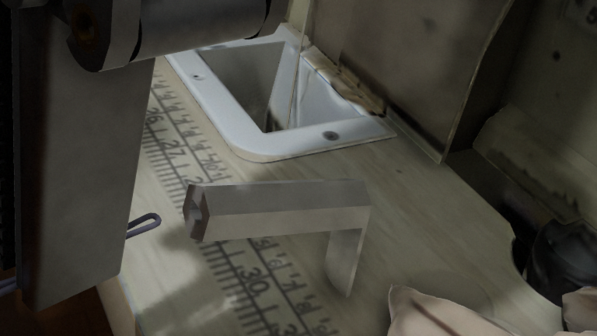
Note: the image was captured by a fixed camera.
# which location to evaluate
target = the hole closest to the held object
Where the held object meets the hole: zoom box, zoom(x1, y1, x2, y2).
zoom(110, 160, 220, 270)
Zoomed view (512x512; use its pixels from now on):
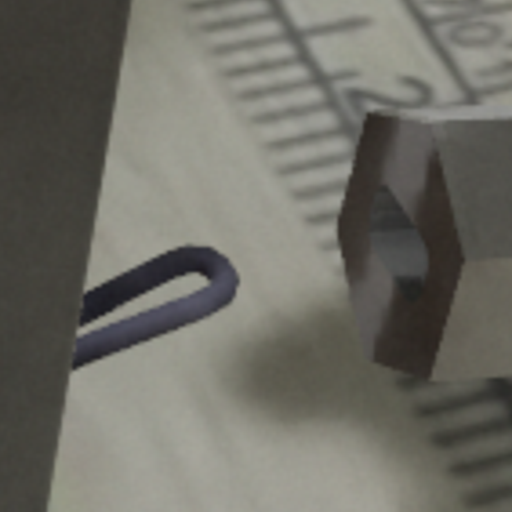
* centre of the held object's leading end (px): (230, 263)
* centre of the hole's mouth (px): (397, 243)
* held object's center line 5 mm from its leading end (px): (153, 298)
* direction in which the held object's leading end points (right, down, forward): [0.65, -0.31, 0.69]
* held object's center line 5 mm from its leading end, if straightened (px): (139, 269)
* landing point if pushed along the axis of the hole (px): (376, 254)
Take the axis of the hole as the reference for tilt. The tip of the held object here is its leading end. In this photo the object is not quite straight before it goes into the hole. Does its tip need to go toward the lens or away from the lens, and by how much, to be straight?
Toward the lens, 10.6°
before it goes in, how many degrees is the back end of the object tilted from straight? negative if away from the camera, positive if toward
+10.6°
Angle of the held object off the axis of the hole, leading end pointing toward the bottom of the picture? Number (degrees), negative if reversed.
-17.8
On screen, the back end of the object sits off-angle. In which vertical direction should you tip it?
Up
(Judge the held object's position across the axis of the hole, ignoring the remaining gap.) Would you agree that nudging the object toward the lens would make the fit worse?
No
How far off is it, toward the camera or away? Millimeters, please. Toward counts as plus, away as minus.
-2.7 mm
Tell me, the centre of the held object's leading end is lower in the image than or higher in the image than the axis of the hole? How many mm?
lower, 0.5 mm
